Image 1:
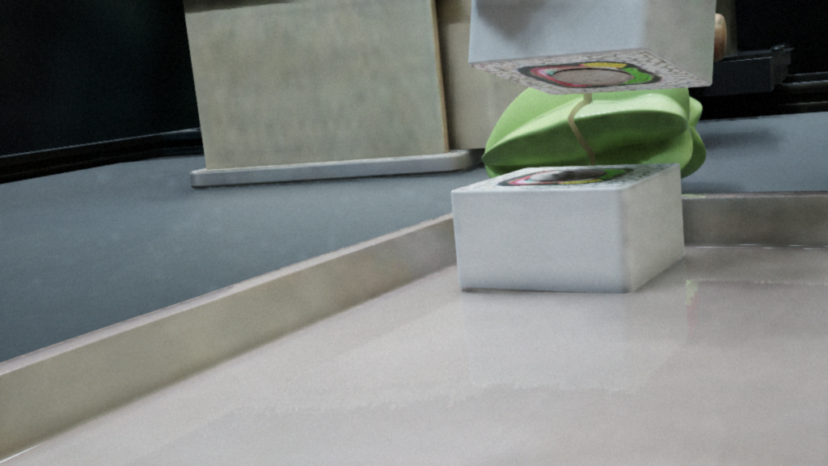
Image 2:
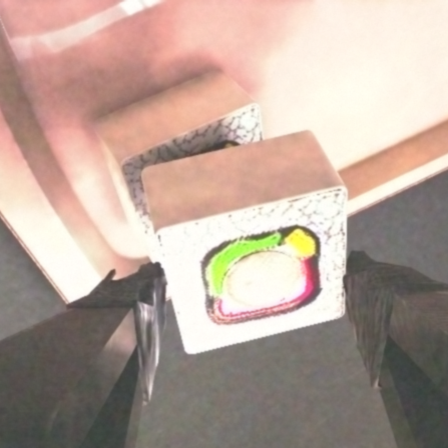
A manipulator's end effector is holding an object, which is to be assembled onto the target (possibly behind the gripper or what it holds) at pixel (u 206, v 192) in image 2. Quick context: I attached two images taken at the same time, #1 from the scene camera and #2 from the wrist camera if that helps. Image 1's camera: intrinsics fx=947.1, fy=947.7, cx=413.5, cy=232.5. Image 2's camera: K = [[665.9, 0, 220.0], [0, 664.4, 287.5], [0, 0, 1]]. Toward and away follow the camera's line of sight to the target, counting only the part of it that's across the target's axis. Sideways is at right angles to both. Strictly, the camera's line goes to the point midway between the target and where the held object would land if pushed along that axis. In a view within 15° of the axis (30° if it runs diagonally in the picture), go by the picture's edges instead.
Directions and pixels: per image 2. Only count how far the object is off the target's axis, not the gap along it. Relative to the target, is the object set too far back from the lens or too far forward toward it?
Too far forward toward the lens, 6 mm.
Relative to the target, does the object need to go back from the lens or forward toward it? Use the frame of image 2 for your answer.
Back from the lens, 6 mm.
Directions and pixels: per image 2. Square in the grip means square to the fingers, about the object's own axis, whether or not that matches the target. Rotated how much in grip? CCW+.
+6°
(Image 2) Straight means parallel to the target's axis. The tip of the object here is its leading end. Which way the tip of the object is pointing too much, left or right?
It points too much to the right.
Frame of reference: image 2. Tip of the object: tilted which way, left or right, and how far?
12° to the right
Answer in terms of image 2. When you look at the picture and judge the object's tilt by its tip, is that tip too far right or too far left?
The tip is too far right.
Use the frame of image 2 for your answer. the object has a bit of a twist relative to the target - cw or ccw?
cw
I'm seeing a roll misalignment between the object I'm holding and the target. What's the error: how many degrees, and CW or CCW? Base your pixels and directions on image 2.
3° CW
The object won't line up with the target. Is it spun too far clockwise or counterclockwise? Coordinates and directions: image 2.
It's spun 3° too far clockwise.
